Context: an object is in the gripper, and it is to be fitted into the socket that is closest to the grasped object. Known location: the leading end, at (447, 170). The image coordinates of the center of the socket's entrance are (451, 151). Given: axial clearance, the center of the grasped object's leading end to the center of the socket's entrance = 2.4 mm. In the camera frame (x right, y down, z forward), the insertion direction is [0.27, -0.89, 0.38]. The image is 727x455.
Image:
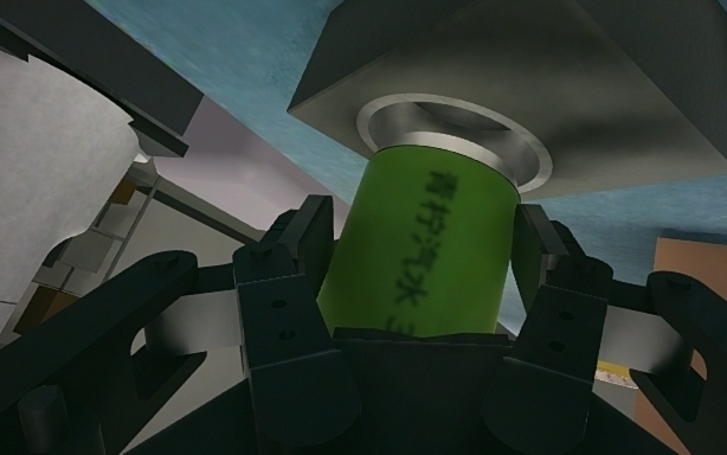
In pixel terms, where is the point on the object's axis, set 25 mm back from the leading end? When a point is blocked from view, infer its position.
(429, 234)
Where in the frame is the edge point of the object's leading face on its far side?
(440, 196)
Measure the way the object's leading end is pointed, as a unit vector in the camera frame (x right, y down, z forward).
[0.27, -0.86, 0.43]
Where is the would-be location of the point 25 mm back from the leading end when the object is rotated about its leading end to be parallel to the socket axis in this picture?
(429, 236)
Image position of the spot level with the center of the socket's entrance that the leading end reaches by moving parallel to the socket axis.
(449, 164)
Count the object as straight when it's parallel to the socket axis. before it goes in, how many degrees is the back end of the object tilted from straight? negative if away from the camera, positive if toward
+3°
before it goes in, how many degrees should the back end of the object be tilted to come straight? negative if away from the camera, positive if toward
-3°
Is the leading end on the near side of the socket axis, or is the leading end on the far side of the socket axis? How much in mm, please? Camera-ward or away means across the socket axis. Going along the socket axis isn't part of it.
10 mm to the far side
